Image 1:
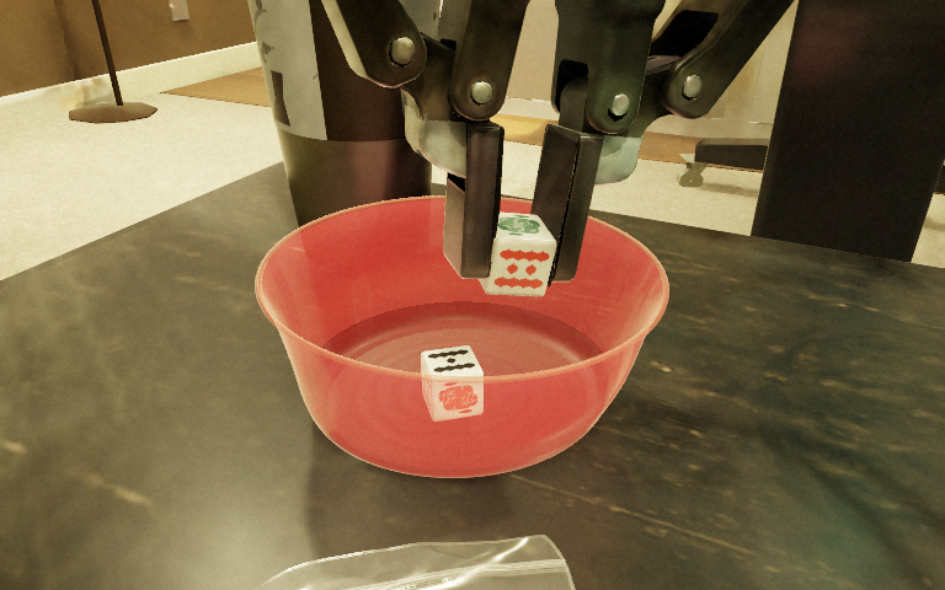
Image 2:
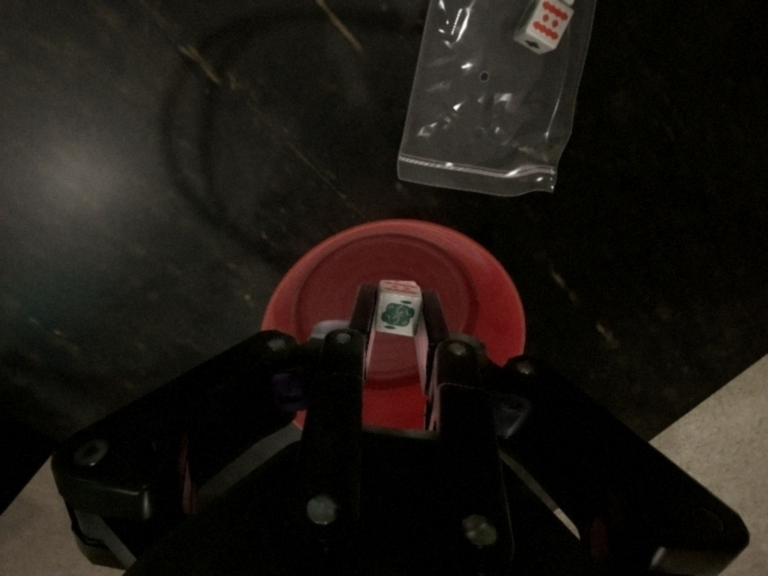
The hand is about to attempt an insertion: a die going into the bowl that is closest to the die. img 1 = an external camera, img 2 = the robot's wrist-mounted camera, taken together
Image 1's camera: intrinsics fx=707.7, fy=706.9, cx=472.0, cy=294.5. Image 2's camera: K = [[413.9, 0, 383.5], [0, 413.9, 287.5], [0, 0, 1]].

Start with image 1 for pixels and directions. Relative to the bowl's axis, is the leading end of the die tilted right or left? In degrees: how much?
Left, 9 deg
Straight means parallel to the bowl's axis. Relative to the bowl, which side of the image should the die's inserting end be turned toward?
Right
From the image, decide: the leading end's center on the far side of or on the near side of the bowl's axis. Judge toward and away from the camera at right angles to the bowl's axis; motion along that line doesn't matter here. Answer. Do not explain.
Near side
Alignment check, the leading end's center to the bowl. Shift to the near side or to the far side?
Far side
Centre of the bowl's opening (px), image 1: (463, 264)
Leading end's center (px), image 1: (506, 281)
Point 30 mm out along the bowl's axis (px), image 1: (465, 166)
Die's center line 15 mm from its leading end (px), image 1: (518, 229)
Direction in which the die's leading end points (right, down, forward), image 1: [-0.18, 0.85, 0.50]
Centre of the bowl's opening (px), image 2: (396, 352)
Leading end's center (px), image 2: (397, 300)
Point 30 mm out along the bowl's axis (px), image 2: (407, 392)
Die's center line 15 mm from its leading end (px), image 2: (398, 313)
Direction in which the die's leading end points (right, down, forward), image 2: [0.02, -0.28, 0.96]
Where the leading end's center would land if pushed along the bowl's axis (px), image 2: (394, 293)
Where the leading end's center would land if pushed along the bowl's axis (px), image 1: (505, 307)
